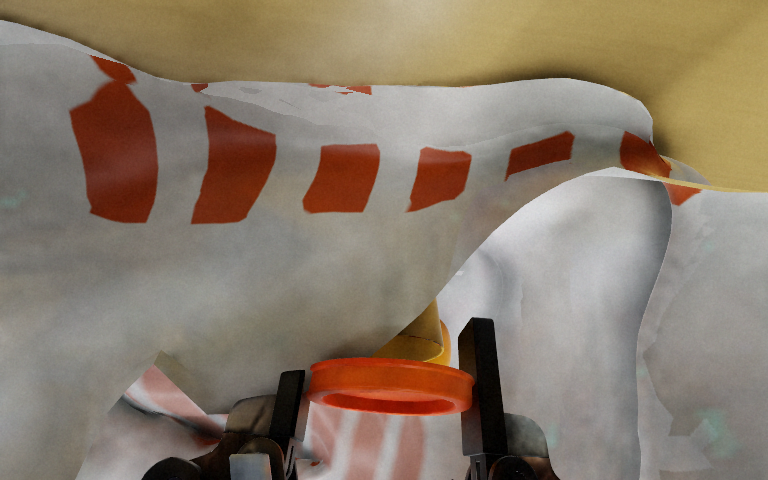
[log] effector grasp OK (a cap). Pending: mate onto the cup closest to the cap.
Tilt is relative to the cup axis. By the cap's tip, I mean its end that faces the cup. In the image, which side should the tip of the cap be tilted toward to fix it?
Left
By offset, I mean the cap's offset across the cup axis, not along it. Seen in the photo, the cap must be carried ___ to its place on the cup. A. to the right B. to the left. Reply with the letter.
B
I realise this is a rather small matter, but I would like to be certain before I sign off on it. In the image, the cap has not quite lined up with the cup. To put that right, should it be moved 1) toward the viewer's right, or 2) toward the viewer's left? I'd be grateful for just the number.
2
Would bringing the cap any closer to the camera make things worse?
Yes
